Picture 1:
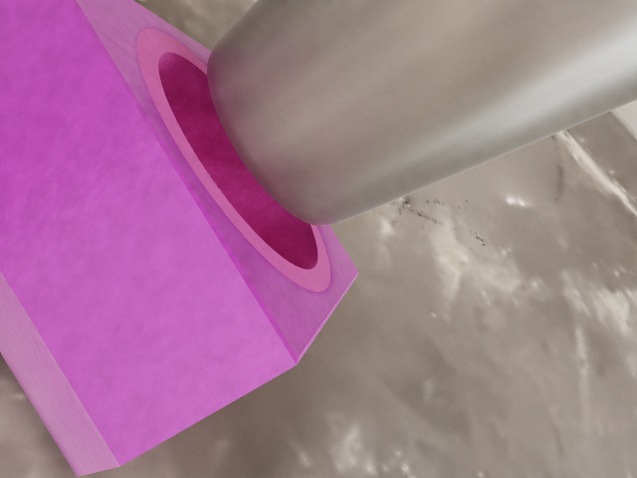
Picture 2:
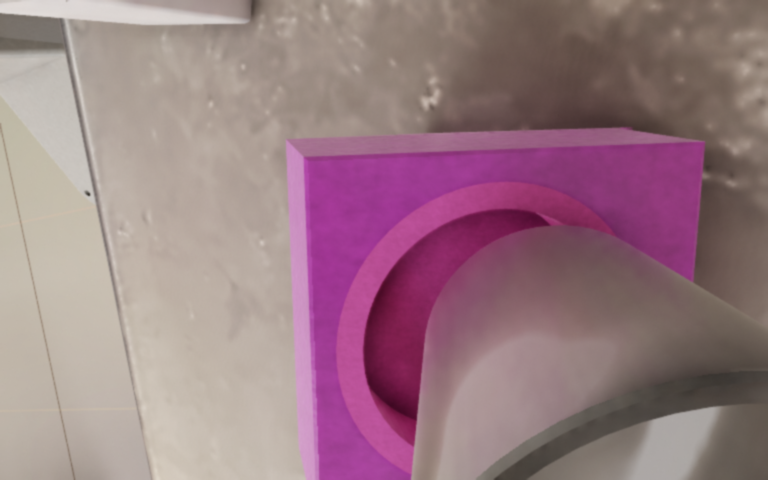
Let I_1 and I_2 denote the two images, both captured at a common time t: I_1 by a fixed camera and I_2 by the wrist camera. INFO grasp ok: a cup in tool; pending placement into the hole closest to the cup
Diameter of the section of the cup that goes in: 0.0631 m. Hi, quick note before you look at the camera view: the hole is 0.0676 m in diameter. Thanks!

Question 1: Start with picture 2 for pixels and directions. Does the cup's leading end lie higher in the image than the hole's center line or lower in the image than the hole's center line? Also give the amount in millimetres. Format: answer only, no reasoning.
Higher, 3.1 mm

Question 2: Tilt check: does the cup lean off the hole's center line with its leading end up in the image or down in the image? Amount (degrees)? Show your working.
Leading end at (547, 339)
50 mm back along its center line: (606, 457)
If it were straight, that would be at (666, 436)
The difference has a component of 18.3 px down in the image
At about 5.15 px/mm, that's 18.3 / 5.15 = 3.6 mm
Its tail end leans asin(3.6 / 50) = 4° that way, so its leading end points up in the image
=> Up, 4°

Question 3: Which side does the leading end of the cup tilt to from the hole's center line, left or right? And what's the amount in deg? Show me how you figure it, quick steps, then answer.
Leading end at (547, 339)
50 mm back along its center line: (606, 457)
If it were straight, that would be at (666, 436)
The difference has a component of 55.1 px left
At about 5.13 px/mm, that's 55.1 / 5.13 = 10.7 mm
Its tail end leans asin(10.7 / 50) = 12° that way, so its leading end points right
=> Right, 12°

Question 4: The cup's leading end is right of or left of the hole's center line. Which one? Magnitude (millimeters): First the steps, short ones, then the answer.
Leading end at (547, 339), hole at (495, 341)
Gap along the axis ≈ 8.8 mm
Pushed straight in, it lands at (532, 326)
Its miss has a component of 36.6 px right
Scale that way ≈ 3.75 px/mm
Offset = 36.6 / 3.75 = 9.8 mm
=> Right, 9.8 mm
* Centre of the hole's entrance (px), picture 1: (247, 161)
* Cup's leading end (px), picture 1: (277, 137)
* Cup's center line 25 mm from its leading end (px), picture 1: (350, 89)
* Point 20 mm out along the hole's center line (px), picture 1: (308, 119)
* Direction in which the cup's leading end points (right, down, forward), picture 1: [-0.80, 0.43, 0.42]
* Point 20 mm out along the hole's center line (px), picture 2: (527, 372)
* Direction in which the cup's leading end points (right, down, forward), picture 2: [0.00, -0.29, 0.96]
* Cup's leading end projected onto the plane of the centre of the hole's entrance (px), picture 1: (253, 154)
